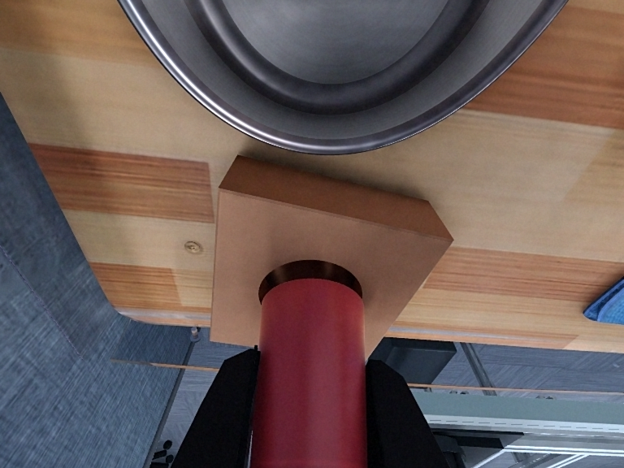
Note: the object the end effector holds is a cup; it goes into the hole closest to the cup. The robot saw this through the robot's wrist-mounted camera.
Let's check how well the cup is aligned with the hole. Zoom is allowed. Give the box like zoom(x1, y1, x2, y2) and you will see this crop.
zoom(130, 98, 500, 468)
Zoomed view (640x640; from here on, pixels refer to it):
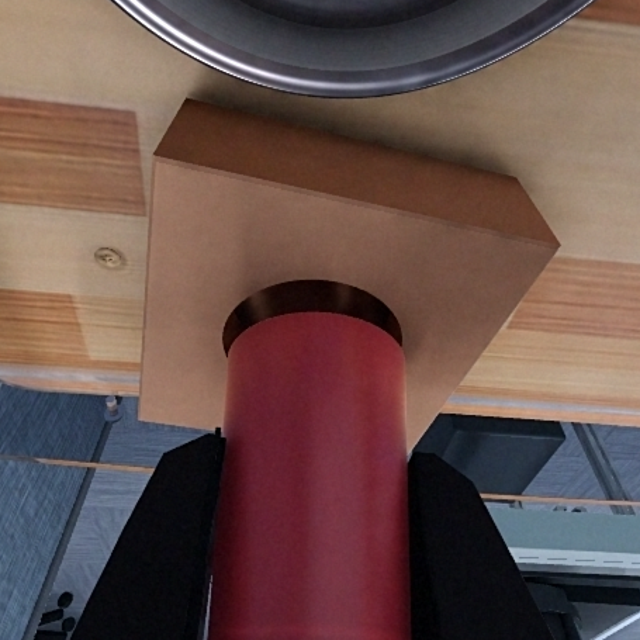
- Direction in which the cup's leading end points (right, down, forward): [0.02, -0.68, 0.73]
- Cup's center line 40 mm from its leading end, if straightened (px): (316, 556)
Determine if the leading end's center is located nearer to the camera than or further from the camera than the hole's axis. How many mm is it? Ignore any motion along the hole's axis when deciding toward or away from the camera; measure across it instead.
Further, 3.8 mm
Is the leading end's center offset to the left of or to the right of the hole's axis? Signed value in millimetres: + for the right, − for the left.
1.0
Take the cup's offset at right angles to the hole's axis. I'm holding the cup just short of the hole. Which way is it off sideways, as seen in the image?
Right.
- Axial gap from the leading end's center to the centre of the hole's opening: 3.0 mm
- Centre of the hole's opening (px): (312, 345)
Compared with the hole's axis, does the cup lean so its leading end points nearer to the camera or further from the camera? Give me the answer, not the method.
Nearer
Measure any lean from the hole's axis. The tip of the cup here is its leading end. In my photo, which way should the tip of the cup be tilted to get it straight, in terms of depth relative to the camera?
Away from the camera
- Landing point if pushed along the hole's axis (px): (316, 355)
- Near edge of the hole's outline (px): (312, 279)
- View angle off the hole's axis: 50°
